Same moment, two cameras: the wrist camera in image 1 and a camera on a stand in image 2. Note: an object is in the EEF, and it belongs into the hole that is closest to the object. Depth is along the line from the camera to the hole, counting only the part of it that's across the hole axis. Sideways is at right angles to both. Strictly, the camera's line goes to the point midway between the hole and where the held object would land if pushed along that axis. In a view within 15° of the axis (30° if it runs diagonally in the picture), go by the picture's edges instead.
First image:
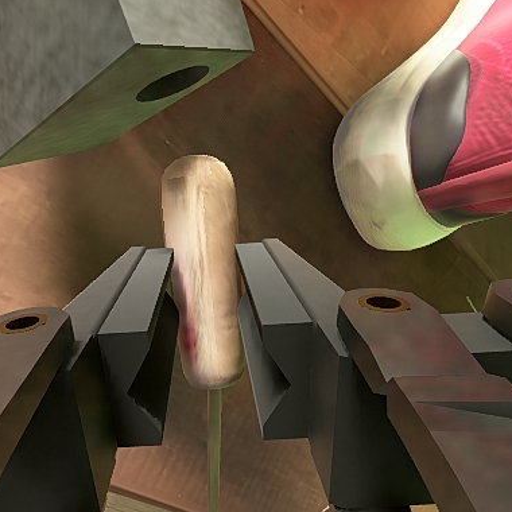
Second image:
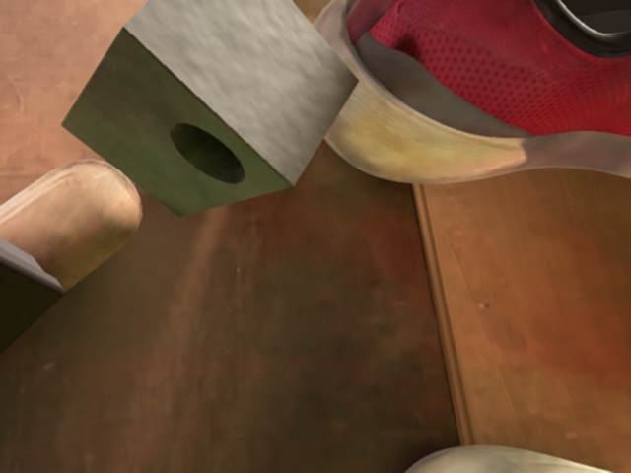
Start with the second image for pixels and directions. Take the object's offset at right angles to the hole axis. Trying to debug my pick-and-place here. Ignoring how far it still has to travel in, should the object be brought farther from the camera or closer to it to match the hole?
Farther
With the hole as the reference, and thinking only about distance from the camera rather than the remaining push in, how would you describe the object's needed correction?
Further from the camera
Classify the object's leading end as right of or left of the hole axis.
left
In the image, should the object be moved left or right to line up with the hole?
Right
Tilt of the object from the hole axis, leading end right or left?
right
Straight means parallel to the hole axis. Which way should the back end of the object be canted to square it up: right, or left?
It should be canted right.
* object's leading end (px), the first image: (193, 156)
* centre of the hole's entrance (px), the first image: (172, 84)
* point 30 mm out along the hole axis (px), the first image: (207, 180)
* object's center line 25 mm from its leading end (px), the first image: (202, 245)
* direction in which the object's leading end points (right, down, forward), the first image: [-0.09, -0.97, -0.21]
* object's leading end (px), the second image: (126, 181)
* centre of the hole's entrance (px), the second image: (207, 155)
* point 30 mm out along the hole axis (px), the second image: (143, 240)
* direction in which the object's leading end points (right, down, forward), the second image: [0.68, -0.65, 0.35]
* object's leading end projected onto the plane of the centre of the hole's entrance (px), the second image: (180, 114)
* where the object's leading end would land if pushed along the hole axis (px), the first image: (163, 72)
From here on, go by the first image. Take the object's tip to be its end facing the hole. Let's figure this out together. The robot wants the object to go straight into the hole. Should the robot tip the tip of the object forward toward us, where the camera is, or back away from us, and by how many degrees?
Forward toward us, 5 degrees.
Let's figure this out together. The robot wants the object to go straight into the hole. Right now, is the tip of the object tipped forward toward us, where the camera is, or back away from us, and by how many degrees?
Back away from us, 5 degrees.
